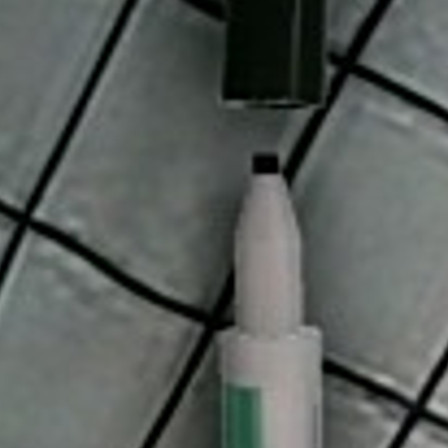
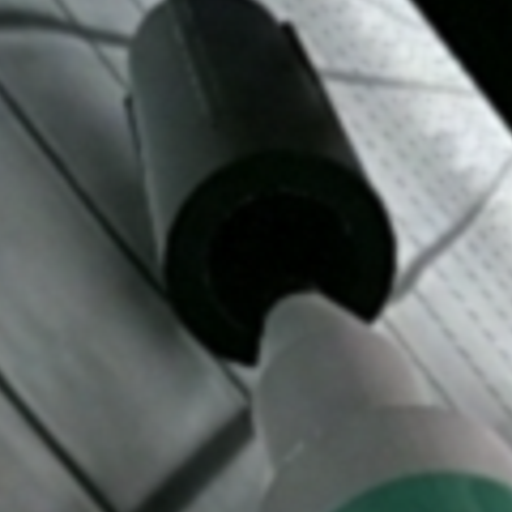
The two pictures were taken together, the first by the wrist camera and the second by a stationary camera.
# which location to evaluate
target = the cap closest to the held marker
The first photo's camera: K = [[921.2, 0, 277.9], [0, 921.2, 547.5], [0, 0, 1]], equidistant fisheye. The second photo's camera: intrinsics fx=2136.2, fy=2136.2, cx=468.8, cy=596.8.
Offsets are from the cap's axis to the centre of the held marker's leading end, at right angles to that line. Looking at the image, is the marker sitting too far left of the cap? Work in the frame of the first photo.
Yes
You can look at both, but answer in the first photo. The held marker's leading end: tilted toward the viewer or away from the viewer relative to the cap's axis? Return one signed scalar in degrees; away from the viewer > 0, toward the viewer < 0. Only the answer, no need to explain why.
1.1
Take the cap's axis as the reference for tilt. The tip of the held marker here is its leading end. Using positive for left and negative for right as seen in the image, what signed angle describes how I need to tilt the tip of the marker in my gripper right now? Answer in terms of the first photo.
-3.1°
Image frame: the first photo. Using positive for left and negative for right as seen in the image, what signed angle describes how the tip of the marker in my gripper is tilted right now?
3.1°
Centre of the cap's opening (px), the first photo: [272, 105]
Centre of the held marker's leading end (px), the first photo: [266, 154]
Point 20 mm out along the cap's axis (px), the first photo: [268, 235]
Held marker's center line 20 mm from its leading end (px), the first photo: [268, 284]
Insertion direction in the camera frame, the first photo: [0.04, -0.92, -0.39]
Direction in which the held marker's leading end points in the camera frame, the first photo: [-0.02, -0.93, -0.37]
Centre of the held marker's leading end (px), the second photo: [291, 305]
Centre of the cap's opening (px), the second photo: [282, 265]
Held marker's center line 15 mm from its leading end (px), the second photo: [342, 417]
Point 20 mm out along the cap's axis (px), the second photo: [331, 399]
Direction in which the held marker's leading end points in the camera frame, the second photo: [-0.26, -0.55, 0.79]
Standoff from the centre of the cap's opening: 8 mm
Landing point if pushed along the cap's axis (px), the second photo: [274, 258]
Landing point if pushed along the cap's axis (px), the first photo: [267, 105]
